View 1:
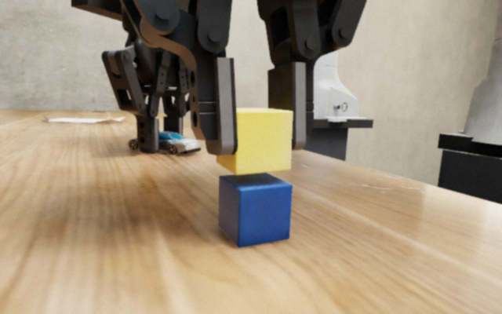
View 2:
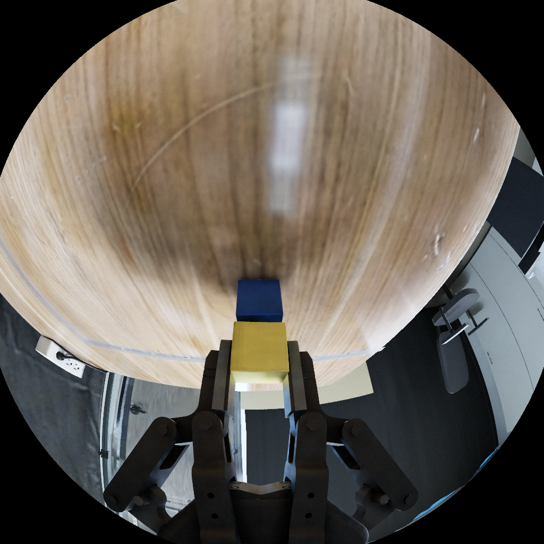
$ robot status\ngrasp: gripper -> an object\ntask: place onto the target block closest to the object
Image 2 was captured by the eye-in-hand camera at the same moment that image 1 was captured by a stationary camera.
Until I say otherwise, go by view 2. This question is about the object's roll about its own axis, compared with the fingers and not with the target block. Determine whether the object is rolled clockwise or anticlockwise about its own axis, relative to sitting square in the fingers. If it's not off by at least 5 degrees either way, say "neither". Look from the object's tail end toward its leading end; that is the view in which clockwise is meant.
neither

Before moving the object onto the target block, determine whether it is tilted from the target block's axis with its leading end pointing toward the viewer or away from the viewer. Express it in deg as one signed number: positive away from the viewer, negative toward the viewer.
-0.6

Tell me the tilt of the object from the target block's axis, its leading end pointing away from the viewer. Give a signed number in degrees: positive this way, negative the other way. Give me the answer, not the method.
-0.6

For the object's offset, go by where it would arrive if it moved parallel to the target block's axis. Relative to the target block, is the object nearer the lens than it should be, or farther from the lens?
Nearer
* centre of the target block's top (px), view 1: x=254, y=179
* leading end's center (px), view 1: x=251, y=166
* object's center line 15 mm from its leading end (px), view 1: x=252, y=133
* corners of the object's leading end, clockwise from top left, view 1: x=216, y=162, x=264, y=159, x=291, y=170, x=235, y=175
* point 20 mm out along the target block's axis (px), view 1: x=256, y=135
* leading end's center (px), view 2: x=259, y=333
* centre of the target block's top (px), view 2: x=259, y=326
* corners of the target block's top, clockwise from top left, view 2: x=235, y=314, x=283, y=314, x=280, y=335, x=239, y=336
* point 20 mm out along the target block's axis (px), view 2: x=260, y=359
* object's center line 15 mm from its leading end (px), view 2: x=259, y=358
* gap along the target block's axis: 6 mm
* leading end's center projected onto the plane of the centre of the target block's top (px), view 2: x=259, y=324
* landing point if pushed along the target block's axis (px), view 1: x=251, y=178

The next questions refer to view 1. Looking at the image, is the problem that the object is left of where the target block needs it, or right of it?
It's left of it.

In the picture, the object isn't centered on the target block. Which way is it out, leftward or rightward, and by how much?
Leftward, 1 mm
